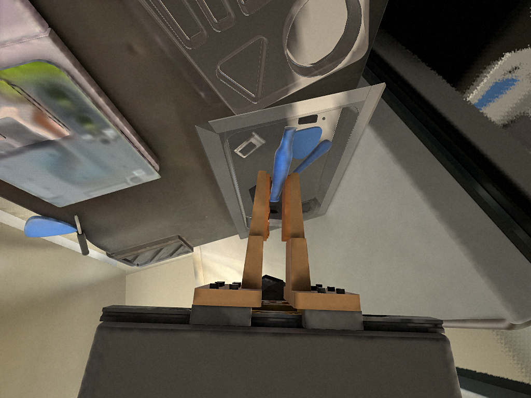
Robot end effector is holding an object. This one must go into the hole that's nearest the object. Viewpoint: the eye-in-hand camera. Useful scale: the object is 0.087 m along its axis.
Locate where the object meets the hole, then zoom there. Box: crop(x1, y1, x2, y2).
crop(230, 160, 330, 260)
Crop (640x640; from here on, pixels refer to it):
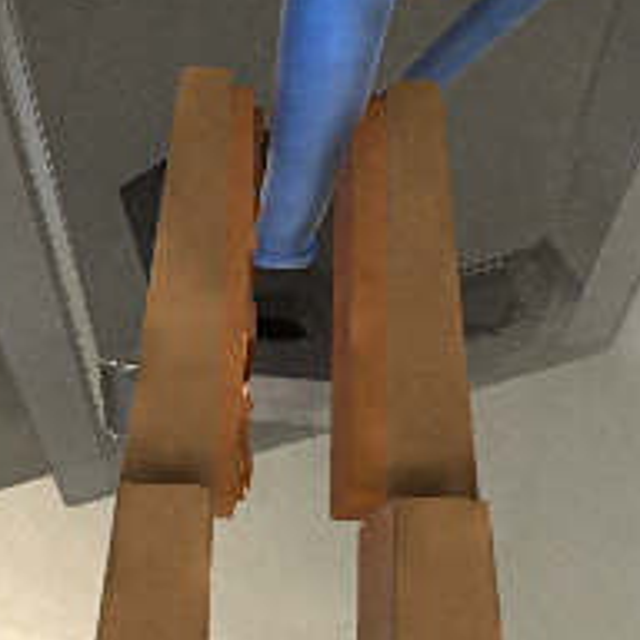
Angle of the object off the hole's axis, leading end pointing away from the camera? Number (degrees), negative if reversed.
-1.2
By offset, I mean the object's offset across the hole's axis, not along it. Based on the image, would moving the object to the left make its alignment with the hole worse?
Yes
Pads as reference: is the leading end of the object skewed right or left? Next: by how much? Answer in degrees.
0.4° right
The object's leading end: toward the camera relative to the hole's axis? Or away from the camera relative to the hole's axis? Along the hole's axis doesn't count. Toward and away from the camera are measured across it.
Away
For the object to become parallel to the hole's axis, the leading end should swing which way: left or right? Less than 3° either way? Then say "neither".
neither
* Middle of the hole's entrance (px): (274, 316)
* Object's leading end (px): (273, 260)
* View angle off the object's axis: 17.7°
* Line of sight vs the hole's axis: 14.3°
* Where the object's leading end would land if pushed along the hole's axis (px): (269, 277)
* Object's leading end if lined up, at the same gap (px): (277, 301)
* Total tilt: 1.5°
